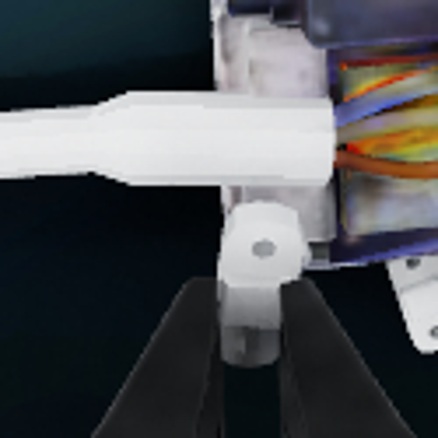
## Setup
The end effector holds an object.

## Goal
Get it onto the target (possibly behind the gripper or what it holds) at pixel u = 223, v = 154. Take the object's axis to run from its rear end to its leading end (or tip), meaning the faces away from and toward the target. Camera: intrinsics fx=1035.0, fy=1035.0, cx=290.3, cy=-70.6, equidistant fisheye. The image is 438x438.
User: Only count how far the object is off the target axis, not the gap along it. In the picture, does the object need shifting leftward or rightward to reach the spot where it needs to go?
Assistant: It needs shifting leftward.
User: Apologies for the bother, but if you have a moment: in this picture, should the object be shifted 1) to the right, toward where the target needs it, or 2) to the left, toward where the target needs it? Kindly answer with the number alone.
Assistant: 2
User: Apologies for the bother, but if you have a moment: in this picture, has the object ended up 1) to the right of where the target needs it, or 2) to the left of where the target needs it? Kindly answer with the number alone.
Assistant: 1
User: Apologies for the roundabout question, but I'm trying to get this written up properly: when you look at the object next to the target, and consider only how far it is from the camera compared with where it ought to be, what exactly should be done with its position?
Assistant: Move it closer to the camera
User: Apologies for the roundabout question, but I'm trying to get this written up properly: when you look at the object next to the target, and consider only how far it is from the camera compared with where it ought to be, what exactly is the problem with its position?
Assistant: It's too far from the camera
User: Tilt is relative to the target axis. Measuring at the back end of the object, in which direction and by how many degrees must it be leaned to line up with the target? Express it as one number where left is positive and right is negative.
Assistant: -6.8°
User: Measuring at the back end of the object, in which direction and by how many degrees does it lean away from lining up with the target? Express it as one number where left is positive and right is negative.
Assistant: +6.8°
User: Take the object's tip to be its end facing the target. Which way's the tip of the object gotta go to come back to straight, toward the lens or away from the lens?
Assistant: Away
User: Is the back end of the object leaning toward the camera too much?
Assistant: No
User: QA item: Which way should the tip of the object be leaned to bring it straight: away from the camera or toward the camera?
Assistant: The tip should be leaned 15.4° away from the camera.
